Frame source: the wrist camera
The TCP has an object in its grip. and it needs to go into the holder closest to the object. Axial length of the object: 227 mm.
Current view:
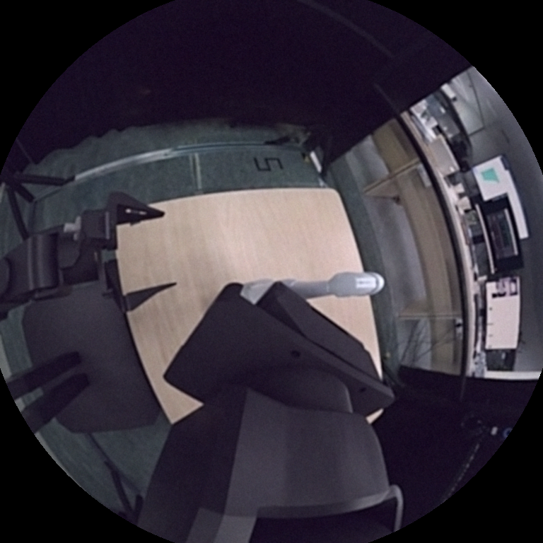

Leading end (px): [257, 294]
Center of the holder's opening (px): [258, 294]
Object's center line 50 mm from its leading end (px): [266, 293]
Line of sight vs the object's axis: 13 degrees
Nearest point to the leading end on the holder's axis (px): [258, 294]
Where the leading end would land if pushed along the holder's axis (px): [256, 294]
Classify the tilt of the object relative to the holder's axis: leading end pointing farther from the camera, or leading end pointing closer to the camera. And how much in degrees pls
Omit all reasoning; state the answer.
Farther, 6 degrees
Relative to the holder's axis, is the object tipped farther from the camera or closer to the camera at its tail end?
Closer
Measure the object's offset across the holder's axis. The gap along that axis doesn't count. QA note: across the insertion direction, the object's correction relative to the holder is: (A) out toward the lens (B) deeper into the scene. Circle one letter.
B
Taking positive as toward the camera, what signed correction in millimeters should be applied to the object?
-3 mm
